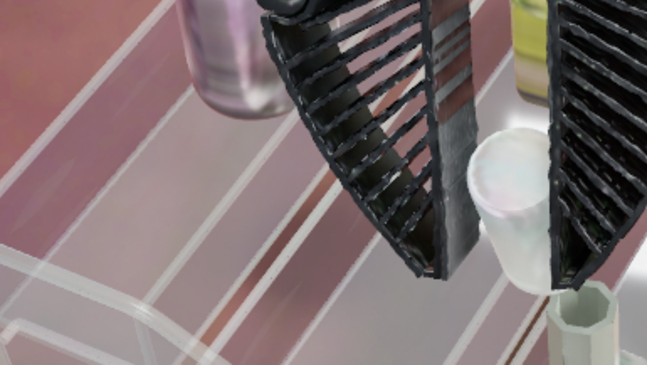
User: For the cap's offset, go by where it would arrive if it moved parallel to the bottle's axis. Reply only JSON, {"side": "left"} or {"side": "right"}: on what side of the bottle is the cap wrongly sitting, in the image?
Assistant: {"side": "left"}
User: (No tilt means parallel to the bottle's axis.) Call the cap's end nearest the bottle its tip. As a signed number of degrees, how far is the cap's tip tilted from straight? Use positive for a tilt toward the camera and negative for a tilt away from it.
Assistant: -15°
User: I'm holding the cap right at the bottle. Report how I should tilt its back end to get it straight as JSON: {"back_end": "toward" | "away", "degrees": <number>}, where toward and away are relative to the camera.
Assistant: {"back_end": "away", "degrees": 15}
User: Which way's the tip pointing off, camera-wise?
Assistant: Away from the camera.
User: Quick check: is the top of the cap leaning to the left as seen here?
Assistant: Yes.
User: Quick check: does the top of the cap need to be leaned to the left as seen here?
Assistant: No.
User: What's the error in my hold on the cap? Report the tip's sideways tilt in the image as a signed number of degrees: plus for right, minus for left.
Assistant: 8°
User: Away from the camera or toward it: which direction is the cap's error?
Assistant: Away from the camera.
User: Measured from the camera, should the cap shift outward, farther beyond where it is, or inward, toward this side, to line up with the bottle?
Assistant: Inward
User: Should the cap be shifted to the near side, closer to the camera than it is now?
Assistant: Yes
